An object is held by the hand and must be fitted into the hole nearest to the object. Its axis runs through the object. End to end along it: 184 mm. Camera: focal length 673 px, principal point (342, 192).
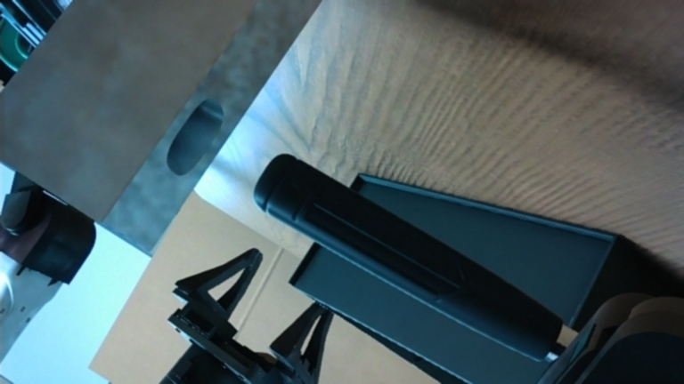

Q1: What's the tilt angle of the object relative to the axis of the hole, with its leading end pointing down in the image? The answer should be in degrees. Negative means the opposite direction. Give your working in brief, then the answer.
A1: Leading end at (263, 175)
50 mm back along its center line: (435, 274)
If it were straight, that would be at (436, 272)
The difference has a component of 1.8 px down in the image
At about 4.15 px/mm, that's 1.8 / 4.15 = 0.4 mm
Its tail end leans asin(0.4 / 50) = 0° that way
So: 0
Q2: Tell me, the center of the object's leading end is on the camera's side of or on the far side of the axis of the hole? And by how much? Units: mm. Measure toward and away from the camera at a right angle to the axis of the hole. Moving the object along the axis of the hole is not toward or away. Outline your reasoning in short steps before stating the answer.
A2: Leading end at (263, 175), hole at (196, 137)
Gap along the axis ≈ 21.5 mm
Pushed straight in, it lands at (196, 137)
Its miss has a component of 0.7 px away from the camera
Scale that way ≈ 1.84 px/mm
Offset = 0.7 / 1.84 = 0.4 mm
So: 0.4 mm to the far side
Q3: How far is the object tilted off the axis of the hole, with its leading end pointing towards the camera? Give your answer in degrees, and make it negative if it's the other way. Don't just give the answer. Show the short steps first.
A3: If it were straight, the object would be seen about 68° from end-on
It's seen about 76° from end-on
Its tail end leans 76 - 68 = 8° away from the camera, so its leading end points towards the camera
So: 8
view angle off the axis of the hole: 62°
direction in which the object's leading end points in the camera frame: [-0.86, -0.49, 0.12]
